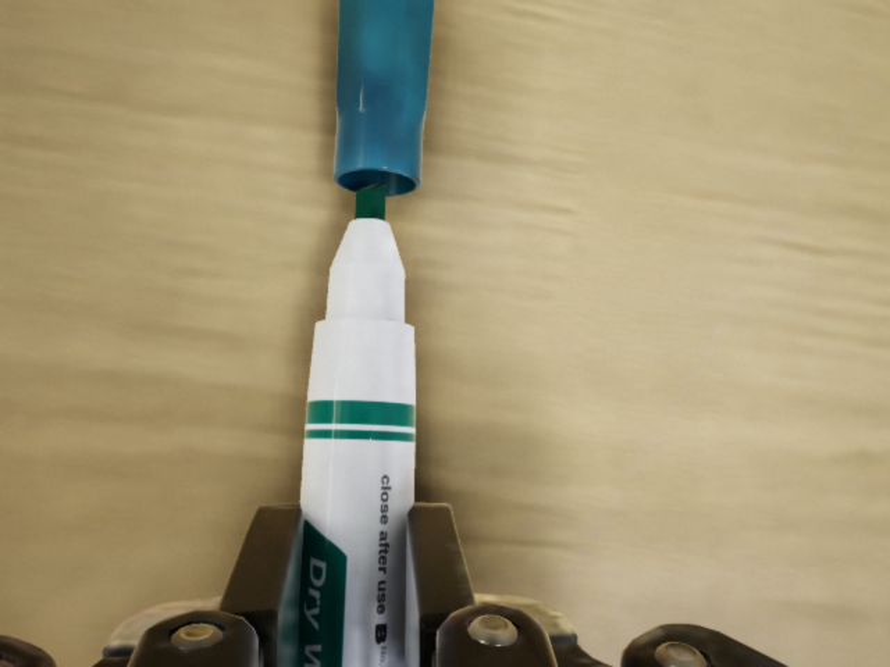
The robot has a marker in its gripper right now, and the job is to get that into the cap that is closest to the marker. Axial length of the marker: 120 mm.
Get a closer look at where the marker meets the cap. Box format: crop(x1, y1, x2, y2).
crop(260, 140, 480, 360)
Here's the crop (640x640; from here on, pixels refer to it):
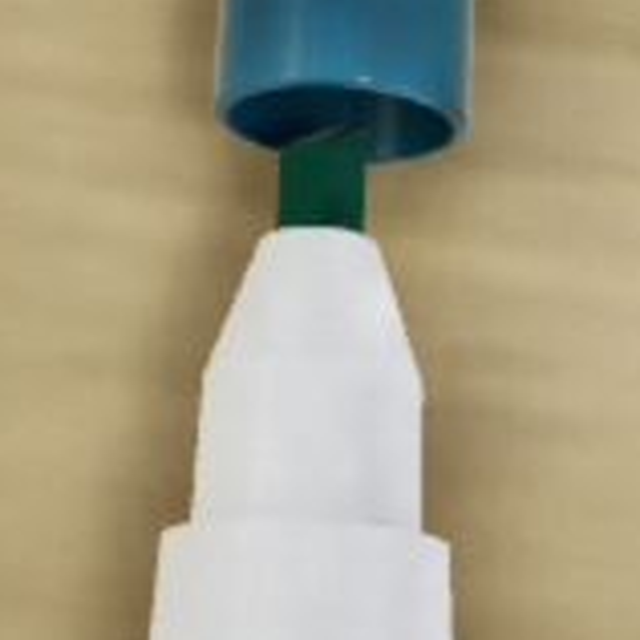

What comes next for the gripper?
It's lined up and straight, so push it straight in.

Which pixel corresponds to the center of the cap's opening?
[340, 125]

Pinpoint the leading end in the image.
[334, 117]

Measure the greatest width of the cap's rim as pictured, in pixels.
226 px

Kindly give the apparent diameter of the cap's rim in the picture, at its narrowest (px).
74 px

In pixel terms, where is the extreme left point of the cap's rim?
[226, 116]

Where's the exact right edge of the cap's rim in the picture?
[454, 133]

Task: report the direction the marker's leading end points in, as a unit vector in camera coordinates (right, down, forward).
[0.03, -0.99, 0.15]

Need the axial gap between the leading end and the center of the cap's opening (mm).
0.2 mm

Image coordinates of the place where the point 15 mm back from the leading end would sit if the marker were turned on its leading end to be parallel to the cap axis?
[319, 376]

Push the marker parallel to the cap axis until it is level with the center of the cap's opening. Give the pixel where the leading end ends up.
[334, 114]

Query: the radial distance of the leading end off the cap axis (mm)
1.8 mm
